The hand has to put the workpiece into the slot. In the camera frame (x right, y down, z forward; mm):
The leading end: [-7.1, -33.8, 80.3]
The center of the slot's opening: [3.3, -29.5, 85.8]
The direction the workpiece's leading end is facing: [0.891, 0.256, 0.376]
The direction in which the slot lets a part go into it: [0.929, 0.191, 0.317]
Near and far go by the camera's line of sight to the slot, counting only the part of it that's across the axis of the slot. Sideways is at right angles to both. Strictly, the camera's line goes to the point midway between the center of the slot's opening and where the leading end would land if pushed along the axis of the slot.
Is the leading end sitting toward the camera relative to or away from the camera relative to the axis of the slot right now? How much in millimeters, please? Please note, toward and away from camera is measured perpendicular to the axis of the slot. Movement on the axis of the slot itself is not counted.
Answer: 0.9 mm toward
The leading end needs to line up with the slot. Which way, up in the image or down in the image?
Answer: down
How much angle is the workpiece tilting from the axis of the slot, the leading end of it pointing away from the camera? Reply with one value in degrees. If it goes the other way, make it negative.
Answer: 2
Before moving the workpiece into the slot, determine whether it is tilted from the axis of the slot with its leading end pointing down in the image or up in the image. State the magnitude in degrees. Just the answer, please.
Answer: 5 deg down
